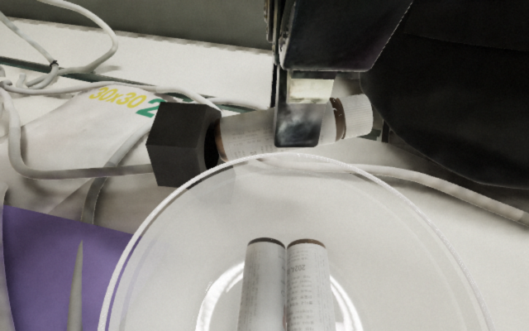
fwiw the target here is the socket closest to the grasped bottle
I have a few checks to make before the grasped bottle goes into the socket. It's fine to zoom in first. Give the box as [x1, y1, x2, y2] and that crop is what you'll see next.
[180, 40, 390, 250]
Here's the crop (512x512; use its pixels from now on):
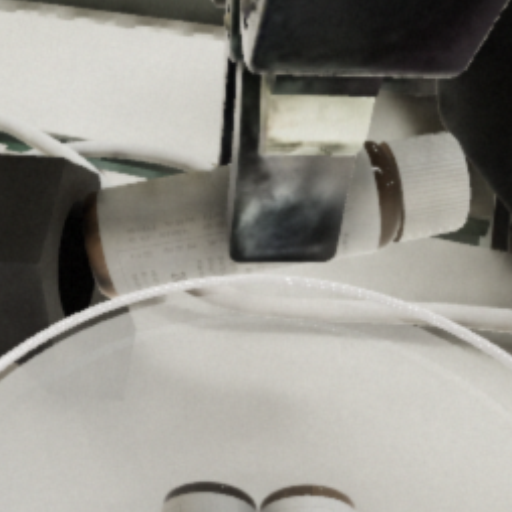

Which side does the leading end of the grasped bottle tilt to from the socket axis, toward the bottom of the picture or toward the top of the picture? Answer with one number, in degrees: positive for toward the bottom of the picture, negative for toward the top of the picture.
14

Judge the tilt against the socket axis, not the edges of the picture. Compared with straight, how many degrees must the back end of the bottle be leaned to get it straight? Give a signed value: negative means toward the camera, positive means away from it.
-4°

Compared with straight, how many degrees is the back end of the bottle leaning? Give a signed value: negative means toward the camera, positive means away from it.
+4°
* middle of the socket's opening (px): (79, 262)
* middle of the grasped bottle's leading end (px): (95, 246)
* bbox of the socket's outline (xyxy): [57, 199, 97, 324]
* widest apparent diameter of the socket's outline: 125 px
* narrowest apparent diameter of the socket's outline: 39 px
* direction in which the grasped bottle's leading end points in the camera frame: [-0.98, 0.18, 0.05]
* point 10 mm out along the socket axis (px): (123, 265)
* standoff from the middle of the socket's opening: 4.1 mm
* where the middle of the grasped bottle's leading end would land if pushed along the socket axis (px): (77, 245)
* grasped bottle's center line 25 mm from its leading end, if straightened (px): (209, 254)
